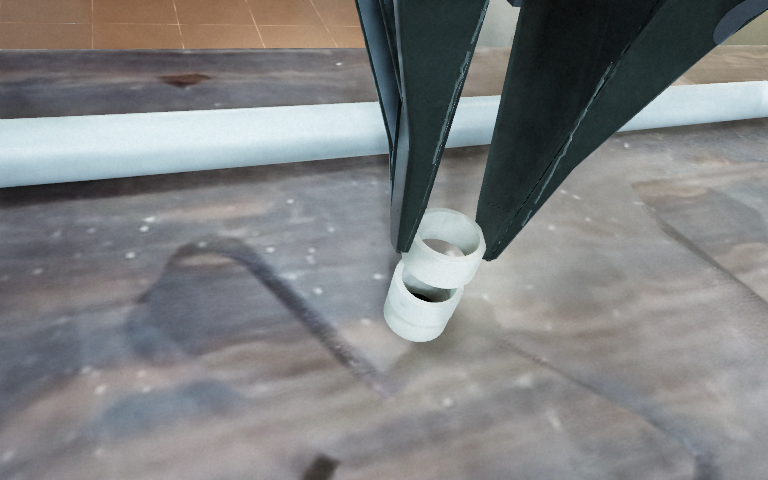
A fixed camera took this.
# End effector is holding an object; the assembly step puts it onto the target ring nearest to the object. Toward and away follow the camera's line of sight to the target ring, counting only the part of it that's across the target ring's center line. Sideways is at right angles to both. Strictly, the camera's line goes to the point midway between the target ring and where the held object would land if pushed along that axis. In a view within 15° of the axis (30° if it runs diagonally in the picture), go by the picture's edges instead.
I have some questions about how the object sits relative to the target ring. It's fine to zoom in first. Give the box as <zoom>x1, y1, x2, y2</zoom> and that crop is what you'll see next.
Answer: <zoom>340, 190, 500, 350</zoom>
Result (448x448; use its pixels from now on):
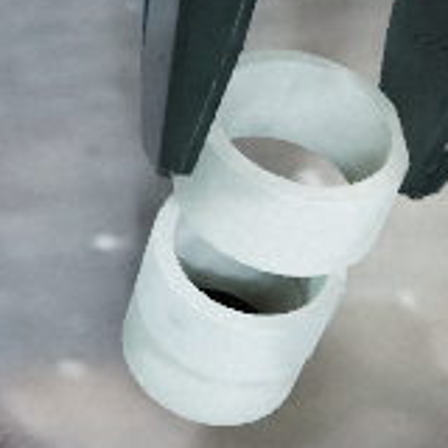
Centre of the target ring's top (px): (251, 248)
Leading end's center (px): (276, 196)
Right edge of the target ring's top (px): (345, 287)
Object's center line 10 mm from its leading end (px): (303, 124)
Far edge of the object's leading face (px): (301, 132)
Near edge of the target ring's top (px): (221, 322)
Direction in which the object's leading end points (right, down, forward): [-0.18, 0.71, 0.68]
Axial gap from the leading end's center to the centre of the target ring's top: 10.6 mm
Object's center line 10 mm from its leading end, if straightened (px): (303, 129)
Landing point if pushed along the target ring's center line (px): (249, 260)
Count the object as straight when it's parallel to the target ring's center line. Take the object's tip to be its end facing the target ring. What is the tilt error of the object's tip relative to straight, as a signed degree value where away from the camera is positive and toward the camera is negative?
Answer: -4°
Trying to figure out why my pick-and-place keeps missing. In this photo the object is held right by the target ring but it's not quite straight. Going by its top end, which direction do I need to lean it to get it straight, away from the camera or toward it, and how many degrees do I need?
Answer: Toward the camera, 4°
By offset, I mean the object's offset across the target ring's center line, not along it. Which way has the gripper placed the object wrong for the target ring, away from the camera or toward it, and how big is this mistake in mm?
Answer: Toward the camera, 1.5 mm.
